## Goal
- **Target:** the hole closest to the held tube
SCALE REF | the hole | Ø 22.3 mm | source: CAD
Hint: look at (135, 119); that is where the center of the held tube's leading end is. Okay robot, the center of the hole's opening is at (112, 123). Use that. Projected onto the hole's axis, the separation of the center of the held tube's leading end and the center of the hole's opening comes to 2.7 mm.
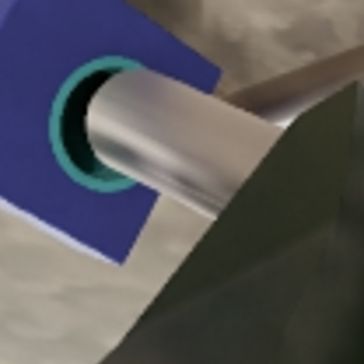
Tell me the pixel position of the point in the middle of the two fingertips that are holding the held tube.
(345, 162)
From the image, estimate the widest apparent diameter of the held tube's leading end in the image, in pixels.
106 px
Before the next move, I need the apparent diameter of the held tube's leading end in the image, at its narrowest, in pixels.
94 px
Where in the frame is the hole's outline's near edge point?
(60, 118)
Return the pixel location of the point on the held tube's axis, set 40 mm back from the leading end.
(227, 163)
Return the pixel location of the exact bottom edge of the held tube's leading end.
(126, 171)
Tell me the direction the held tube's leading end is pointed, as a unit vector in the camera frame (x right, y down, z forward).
[-0.51, -0.07, 0.85]
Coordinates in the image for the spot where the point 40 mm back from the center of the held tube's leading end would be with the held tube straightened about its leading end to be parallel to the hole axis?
(247, 130)
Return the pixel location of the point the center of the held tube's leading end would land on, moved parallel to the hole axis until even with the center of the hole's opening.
(129, 118)
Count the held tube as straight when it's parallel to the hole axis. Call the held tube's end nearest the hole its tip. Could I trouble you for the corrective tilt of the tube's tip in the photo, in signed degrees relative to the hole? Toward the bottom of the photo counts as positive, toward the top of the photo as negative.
+8.2°
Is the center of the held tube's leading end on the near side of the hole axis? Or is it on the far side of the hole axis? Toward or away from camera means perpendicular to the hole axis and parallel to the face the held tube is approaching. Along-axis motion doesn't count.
Far side
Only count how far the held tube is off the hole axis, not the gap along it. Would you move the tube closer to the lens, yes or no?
Yes
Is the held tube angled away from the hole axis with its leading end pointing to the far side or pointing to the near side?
Far side
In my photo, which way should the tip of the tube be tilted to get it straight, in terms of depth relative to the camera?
Toward the camera
